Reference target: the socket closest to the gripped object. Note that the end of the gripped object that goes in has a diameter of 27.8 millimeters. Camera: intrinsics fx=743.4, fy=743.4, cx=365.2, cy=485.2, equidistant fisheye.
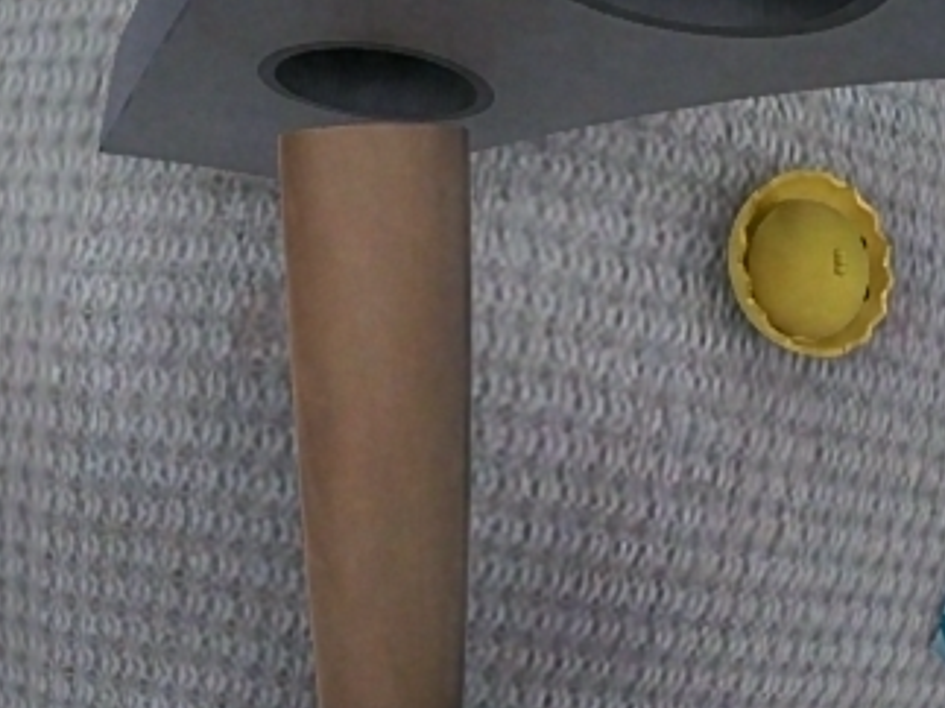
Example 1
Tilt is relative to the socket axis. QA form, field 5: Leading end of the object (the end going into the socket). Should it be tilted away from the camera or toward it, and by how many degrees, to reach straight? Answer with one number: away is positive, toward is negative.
12°
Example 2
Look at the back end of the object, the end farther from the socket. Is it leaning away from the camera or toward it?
Away
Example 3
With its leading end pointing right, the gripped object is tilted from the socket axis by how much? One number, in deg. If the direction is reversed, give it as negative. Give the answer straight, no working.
-9
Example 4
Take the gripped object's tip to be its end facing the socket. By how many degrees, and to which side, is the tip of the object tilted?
9° to the left
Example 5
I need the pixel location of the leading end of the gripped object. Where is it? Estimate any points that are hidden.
[373, 130]
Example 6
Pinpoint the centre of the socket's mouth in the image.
[375, 86]
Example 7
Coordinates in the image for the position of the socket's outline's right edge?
[476, 101]
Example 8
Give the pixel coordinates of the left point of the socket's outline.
[274, 76]
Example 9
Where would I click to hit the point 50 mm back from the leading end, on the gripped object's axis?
[384, 451]
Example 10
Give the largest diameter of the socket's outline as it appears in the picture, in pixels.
205 px
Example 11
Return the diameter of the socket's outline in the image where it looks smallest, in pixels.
65 px
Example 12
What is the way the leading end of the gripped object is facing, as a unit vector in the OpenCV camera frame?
[-0.04, -0.92, -0.40]
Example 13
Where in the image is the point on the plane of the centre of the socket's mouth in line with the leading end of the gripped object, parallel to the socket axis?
[378, 96]
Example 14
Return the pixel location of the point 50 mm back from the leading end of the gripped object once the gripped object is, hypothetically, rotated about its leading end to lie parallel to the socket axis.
[331, 467]
